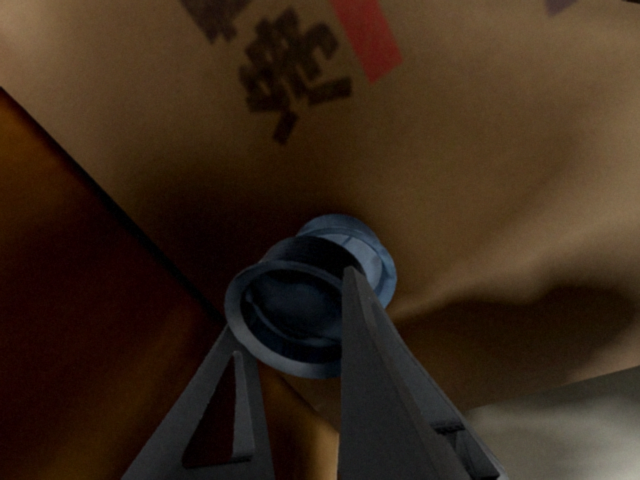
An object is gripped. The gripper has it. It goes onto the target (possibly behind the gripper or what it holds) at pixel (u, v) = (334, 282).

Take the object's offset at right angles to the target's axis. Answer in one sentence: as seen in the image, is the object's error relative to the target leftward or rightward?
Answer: Its error is leftward.
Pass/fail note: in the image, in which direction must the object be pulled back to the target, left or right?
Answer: Right
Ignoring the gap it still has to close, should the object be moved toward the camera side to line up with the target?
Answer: No
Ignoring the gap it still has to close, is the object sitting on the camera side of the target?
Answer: Yes
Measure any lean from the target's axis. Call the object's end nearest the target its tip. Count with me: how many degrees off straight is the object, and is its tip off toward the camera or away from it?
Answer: 4 degrees, toward the camera.
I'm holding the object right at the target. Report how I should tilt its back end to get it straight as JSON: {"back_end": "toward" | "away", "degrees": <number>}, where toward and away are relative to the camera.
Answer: {"back_end": "toward", "degrees": 4}
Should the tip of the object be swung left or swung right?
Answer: It should be swung left.
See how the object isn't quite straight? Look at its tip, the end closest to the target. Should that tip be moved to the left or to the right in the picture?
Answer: Left
